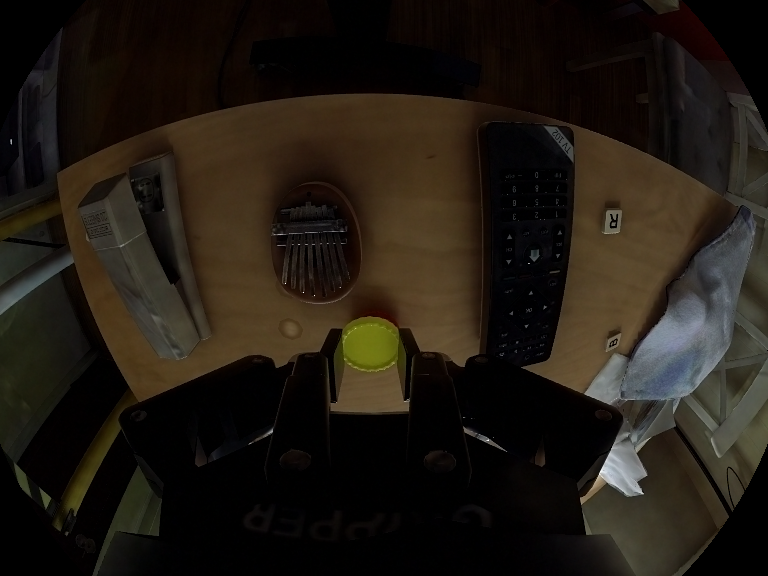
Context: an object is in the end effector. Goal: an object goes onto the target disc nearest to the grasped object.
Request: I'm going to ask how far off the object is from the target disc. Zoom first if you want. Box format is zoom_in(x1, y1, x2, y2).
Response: zoom_in(290, 220, 460, 390)
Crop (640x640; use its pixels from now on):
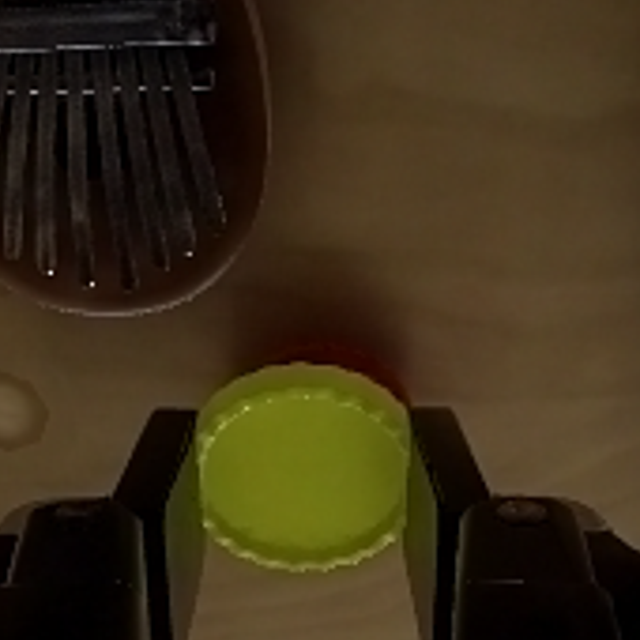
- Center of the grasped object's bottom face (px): (303, 458)
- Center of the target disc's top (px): (325, 443)
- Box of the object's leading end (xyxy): [187, 361, 419, 542]
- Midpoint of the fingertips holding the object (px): (304, 476)
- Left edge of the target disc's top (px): (232, 443)
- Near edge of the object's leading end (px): (302, 360)
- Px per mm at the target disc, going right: 5.8
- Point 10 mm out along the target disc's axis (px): (326, 479)
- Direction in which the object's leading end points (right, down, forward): [-0.03, -0.46, 0.89]
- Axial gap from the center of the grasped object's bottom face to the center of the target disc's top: 32 mm
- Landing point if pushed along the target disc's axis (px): (304, 336)

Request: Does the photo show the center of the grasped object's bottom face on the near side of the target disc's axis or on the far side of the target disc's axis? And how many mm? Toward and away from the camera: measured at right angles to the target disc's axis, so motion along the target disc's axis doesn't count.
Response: Near side, 22 mm
